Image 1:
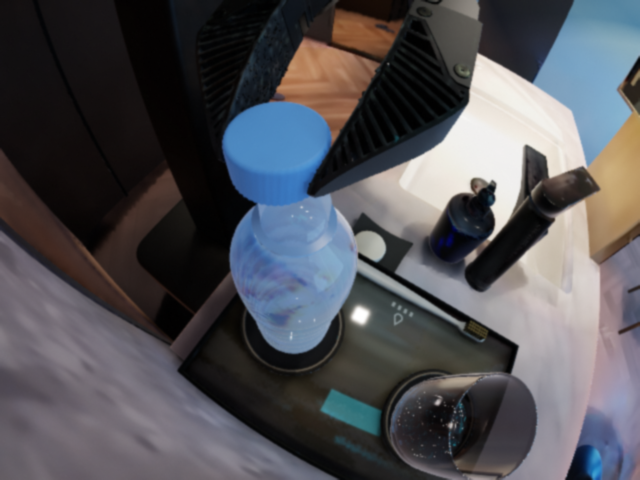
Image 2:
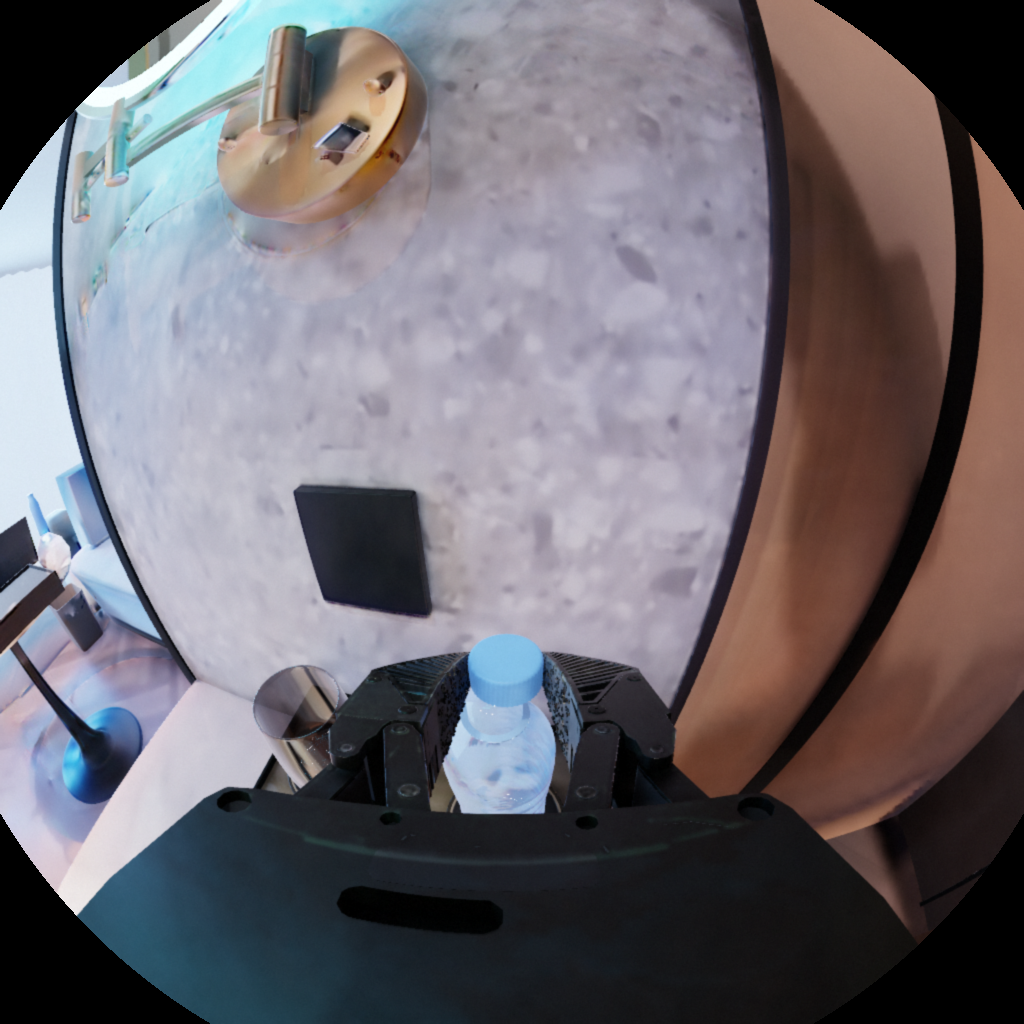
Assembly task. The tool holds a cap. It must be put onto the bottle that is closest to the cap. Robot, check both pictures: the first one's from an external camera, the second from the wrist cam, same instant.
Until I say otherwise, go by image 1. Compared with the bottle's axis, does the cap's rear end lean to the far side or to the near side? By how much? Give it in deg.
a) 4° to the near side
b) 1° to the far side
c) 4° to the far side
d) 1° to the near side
a
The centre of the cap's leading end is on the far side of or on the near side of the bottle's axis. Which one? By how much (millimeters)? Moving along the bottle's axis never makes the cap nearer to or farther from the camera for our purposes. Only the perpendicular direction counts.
2.5 mm to the far side
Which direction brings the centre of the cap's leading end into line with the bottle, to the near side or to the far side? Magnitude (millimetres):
2.5 mm to the near side
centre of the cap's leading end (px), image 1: (278, 165)
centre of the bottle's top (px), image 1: (294, 200)
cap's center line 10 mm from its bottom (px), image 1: (276, 142)
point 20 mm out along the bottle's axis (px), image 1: (295, 157)
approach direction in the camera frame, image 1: [-0.08, 0.51, 0.86]
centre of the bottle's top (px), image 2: (494, 700)
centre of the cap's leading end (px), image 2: (506, 680)
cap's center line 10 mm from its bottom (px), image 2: (505, 663)
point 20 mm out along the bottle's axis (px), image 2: (492, 672)
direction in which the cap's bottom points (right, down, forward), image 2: [0.02, 0.92, 0.40]
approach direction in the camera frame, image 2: [0.01, 0.89, 0.46]
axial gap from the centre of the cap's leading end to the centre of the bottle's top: 14.5 mm
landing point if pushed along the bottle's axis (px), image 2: (507, 699)
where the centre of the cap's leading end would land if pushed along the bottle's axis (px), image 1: (279, 194)
